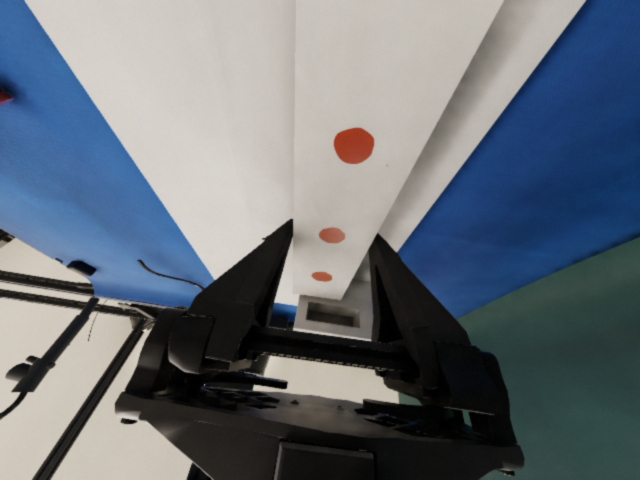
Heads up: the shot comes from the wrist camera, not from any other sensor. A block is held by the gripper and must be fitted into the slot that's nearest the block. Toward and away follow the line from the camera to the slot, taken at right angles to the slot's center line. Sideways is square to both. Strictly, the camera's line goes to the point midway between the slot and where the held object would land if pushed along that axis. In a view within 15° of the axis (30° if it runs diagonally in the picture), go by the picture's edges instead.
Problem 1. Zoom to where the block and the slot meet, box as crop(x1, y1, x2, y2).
crop(190, 130, 430, 370)
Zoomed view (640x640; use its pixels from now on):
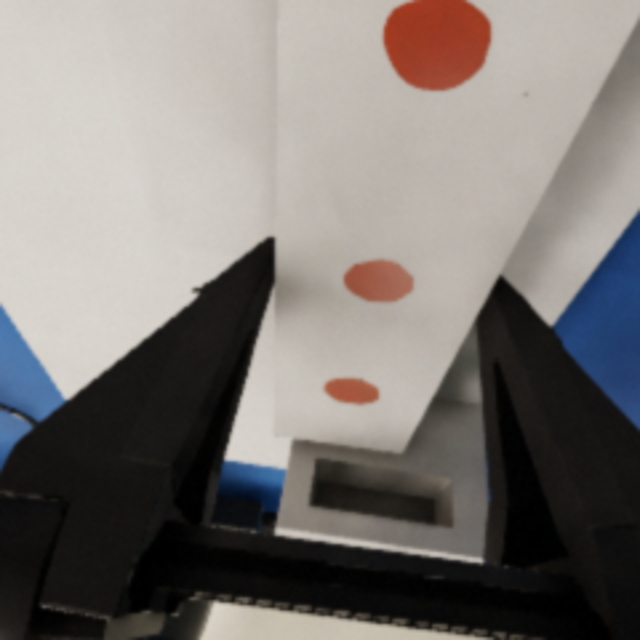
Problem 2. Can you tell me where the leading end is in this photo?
(339, 426)
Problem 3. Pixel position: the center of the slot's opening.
(382, 492)
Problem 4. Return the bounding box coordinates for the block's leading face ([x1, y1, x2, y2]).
[273, 400, 403, 453]
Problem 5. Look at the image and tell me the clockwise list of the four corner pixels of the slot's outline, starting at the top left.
(316, 457), (452, 479), (453, 528), (308, 505)
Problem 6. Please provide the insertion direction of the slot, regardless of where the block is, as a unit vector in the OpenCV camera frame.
[-0.13, 0.61, 0.78]
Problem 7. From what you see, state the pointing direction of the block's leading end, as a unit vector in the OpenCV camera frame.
[-0.12, 0.61, 0.79]
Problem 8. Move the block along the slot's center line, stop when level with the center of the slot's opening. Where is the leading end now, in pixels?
(339, 429)
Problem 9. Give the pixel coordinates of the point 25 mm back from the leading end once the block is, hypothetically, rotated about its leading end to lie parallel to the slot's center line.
(347, 400)
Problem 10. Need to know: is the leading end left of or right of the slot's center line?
left
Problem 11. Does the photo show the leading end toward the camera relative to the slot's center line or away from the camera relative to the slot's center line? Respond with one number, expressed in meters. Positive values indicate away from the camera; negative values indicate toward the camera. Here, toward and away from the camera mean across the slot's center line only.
0.017
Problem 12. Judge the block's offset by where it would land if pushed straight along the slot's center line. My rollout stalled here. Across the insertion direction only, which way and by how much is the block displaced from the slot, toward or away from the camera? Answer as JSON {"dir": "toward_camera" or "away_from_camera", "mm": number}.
{"dir": "away_from_camera", "mm": 17}
